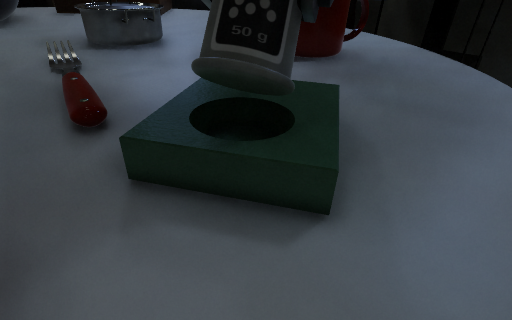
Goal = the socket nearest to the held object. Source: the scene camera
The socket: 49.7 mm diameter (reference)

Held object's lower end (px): (242, 83)
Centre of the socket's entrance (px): (242, 115)
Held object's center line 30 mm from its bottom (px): (256, 16)
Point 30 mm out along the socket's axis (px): (243, 50)
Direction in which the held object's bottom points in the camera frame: [-0.20, 0.98, 0.06]
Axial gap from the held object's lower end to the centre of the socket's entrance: 15.3 mm
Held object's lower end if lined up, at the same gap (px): (242, 84)
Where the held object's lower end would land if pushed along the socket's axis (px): (242, 115)

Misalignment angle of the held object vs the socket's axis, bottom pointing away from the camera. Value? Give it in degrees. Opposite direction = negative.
-28

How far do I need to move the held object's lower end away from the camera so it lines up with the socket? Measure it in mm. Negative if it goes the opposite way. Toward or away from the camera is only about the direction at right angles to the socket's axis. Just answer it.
-0.6

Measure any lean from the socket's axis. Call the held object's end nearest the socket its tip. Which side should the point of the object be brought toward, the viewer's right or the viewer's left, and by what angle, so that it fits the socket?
The viewer's right, 11°
